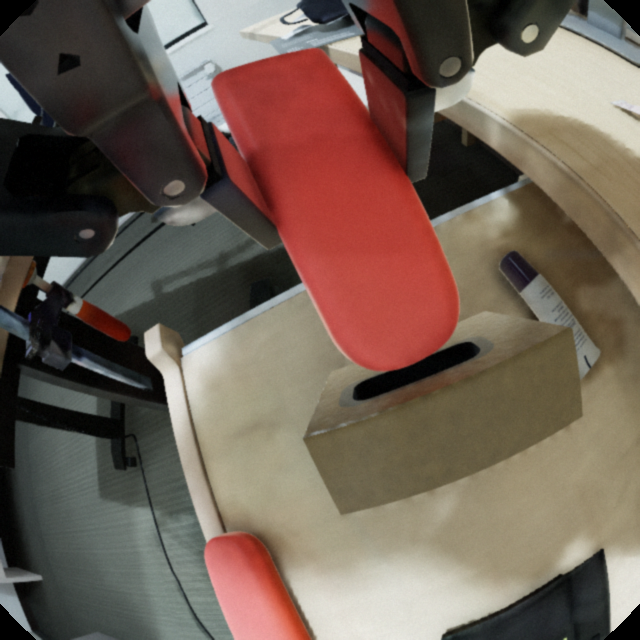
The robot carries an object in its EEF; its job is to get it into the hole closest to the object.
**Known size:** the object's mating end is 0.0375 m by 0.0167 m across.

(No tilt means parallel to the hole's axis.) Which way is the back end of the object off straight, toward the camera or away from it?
Away from the camera, by 3°.

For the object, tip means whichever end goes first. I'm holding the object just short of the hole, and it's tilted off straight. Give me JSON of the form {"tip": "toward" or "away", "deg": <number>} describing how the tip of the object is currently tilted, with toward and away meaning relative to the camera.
{"tip": "toward", "deg": 3}

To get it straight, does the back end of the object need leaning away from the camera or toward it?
Toward the camera

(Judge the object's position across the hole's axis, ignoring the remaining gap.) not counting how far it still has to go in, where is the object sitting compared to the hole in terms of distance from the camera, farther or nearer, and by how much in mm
nearer, 3.5 mm

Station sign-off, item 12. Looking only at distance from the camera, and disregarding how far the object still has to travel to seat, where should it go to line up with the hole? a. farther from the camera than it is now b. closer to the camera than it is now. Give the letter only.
a

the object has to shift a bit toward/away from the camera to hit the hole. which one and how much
away, 3.5 mm

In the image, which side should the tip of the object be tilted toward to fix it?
Left

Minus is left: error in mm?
0.6 mm
